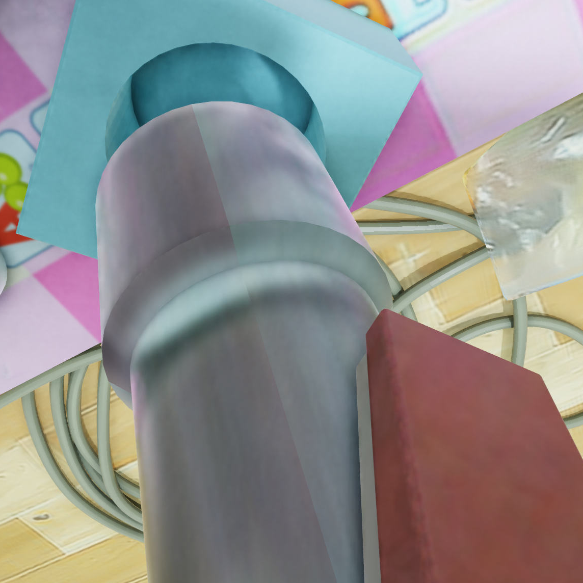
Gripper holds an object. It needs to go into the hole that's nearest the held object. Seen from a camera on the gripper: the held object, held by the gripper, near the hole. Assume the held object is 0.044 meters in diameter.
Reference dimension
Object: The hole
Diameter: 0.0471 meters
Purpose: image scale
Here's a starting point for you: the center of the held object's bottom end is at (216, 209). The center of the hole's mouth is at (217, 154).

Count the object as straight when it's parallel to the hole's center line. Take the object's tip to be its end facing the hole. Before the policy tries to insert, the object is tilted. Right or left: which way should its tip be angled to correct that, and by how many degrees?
Right, 12 degrees
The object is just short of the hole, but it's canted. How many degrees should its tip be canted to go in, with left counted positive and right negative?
-12°
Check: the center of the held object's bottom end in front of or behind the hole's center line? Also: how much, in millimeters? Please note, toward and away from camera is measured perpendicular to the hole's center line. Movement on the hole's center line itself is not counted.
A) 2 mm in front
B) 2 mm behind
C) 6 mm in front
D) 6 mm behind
B
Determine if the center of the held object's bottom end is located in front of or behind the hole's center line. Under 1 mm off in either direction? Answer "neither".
Behind
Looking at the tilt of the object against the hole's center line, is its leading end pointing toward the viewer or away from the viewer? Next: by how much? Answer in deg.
Toward, 4 degrees
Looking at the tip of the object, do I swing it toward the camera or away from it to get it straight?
Away
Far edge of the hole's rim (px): (208, 247)
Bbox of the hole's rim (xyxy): [105, 43, 325, 247]
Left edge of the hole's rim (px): (104, 140)
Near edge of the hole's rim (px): (228, 43)
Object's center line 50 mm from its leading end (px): (275, 411)
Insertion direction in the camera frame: [-0.07, -0.55, 0.84]
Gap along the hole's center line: 21 mm
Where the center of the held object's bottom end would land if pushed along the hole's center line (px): (220, 164)
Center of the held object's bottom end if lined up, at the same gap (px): (212, 198)
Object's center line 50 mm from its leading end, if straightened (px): (198, 392)
